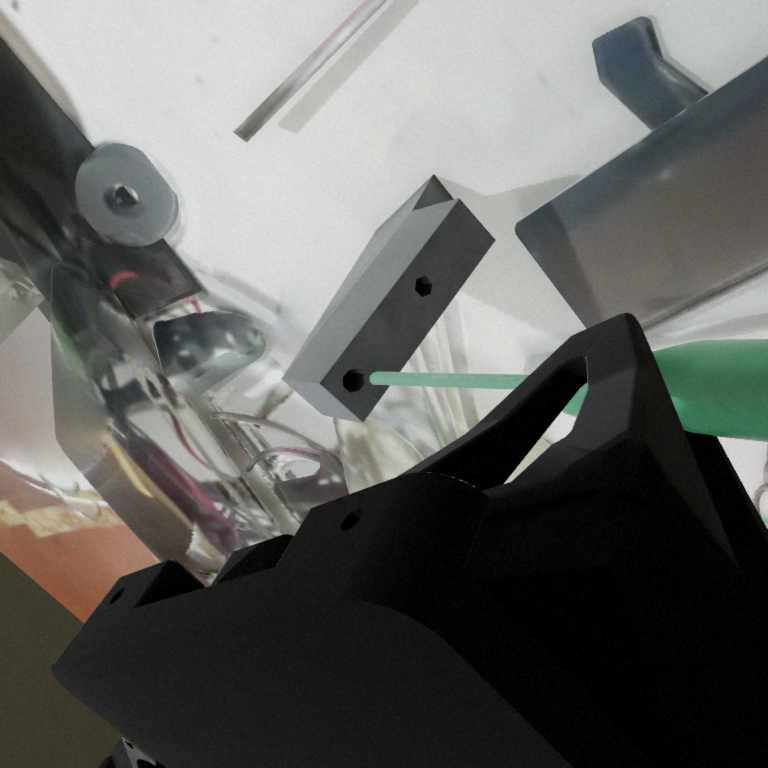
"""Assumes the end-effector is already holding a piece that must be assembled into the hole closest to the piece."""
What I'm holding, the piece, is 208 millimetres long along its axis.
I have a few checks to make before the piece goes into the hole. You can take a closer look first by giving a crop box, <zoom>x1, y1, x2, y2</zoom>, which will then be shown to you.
<zoom>310, 330, 420, 440</zoom>
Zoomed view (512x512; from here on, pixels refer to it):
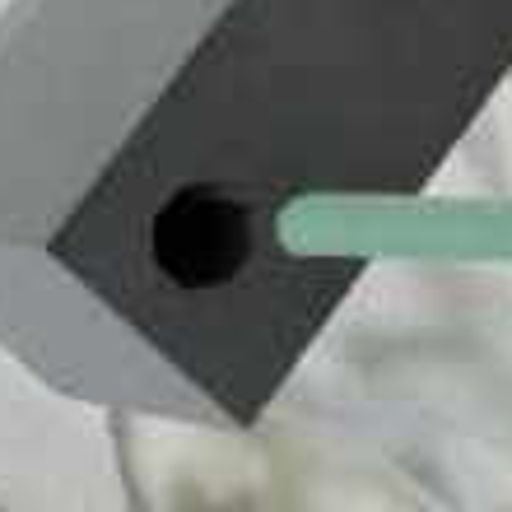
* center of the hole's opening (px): (204, 233)
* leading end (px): (304, 222)
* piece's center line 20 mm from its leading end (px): (397, 226)
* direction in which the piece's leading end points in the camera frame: [-0.37, -0.02, 0.93]
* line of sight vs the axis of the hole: 27°
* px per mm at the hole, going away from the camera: 10.3
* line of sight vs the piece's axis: 21°
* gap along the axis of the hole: 17 mm
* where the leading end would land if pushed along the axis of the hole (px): (211, 214)
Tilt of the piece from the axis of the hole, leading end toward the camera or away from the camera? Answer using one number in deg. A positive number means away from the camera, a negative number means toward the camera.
8
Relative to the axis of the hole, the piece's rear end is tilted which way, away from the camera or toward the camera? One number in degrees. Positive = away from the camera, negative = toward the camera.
-8
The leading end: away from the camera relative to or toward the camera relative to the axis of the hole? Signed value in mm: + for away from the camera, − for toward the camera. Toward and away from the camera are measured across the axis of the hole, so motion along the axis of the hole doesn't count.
1
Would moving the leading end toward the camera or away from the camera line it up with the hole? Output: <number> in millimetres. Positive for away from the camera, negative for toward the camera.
-1
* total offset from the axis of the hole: 2 mm
